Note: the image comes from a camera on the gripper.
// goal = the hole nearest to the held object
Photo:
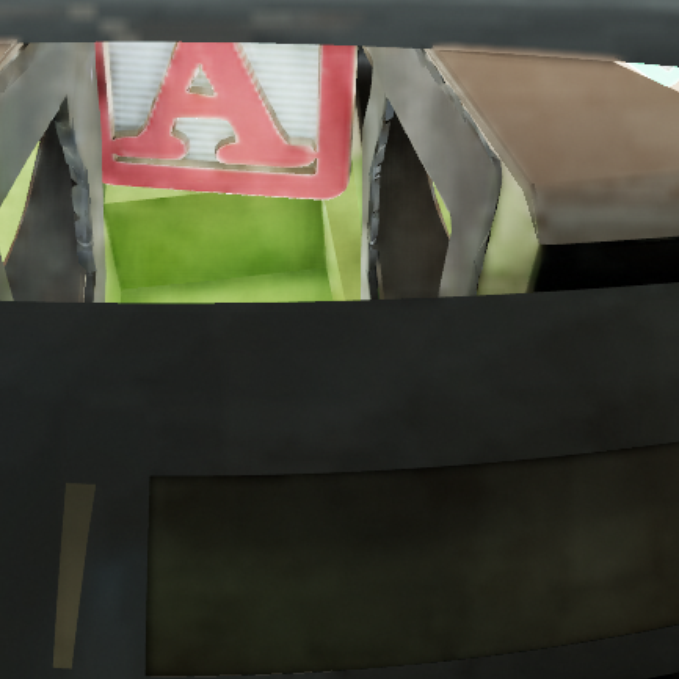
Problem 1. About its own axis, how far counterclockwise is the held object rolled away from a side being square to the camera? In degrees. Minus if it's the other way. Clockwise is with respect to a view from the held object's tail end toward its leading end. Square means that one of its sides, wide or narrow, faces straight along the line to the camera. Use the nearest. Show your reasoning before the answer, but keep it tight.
Across its leading end, its midline runs from x=121, y=116 to x=349, y=130
Square to the camera, that would run from x=118, y=125 to x=349, y=121
So it's rolled about 8° clockwise
=> -8
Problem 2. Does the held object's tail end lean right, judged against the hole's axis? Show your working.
Leading end at x=233, y=123
10 mm back along its center line: x=232, y=52
If it were straight, that would be at x=225, y=53
The difference has a component of 7.6 px right
At about 8.35 px/mm, that's 7.6 / 8.35 = 0.9 mm
Its tail end leans asin(0.9 / 10) = 5° that way, so its leading end points left
=> Yes
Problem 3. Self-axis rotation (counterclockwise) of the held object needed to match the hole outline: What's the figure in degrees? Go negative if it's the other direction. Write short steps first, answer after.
Across its leading end, its midline runs from x=121, y=116 to x=349, y=130
Matched to the hole, that would run from x=118, y=127 to x=348, y=119
So it's rolled about 10° clockwise
=> 10
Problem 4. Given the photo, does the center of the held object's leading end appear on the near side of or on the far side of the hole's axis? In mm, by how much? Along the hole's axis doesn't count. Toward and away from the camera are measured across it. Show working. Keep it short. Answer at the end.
Leading end at x=233, y=123, hole at x=213, y=264
Gap along the axis ≈ 23.9 mm
Pushed straight in, it lands at x=252, y=269
Its miss has a component of 10.4 px to the near side
Scale that way ≈ 4.58 px/mm
Offset = 10.4 / 4.58 = 2.3 mm
=> 2.3 mm to the near side
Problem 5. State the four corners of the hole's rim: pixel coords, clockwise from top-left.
x=101, y=203, x=320, y=179, x=352, y=336, x=83, y=364
